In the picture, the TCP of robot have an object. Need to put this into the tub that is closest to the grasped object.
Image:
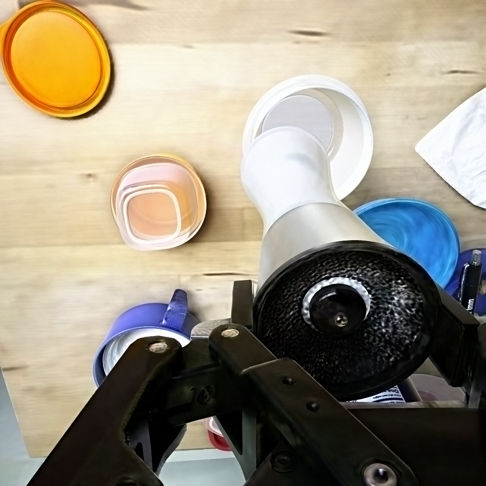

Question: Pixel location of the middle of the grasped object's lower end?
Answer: (284, 171)

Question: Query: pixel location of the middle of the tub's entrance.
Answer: (313, 151)

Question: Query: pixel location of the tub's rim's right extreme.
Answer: (372, 150)

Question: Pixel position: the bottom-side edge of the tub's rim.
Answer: (309, 208)

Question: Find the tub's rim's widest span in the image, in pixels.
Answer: 123 px

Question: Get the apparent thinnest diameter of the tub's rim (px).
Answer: 113 px

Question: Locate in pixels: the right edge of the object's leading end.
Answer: (329, 171)

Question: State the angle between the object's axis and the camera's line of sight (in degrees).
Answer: 18°

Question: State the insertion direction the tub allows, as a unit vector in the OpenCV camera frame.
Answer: [-0.05, -0.42, 0.90]

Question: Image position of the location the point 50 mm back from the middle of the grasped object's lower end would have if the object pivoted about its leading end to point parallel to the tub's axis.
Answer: (296, 194)

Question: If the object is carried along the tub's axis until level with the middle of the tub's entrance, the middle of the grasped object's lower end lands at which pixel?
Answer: (284, 170)

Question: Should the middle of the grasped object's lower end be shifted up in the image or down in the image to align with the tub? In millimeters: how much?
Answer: up, 12.9 mm

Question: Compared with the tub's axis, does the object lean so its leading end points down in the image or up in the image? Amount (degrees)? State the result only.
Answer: up, 1°

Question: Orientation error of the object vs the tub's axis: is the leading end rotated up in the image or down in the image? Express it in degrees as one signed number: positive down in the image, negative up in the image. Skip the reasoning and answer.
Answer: -1

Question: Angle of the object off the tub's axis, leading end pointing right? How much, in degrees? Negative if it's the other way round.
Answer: +2

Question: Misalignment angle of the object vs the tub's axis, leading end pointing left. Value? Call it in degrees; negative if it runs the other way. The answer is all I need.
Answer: -2

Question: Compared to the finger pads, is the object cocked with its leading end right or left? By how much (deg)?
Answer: left, 1°

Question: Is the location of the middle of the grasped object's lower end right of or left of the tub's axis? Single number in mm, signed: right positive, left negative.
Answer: -19.6

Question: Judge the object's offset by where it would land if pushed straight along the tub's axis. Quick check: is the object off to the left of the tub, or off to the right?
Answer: It's off to the left.

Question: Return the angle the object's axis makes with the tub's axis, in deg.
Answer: 2°
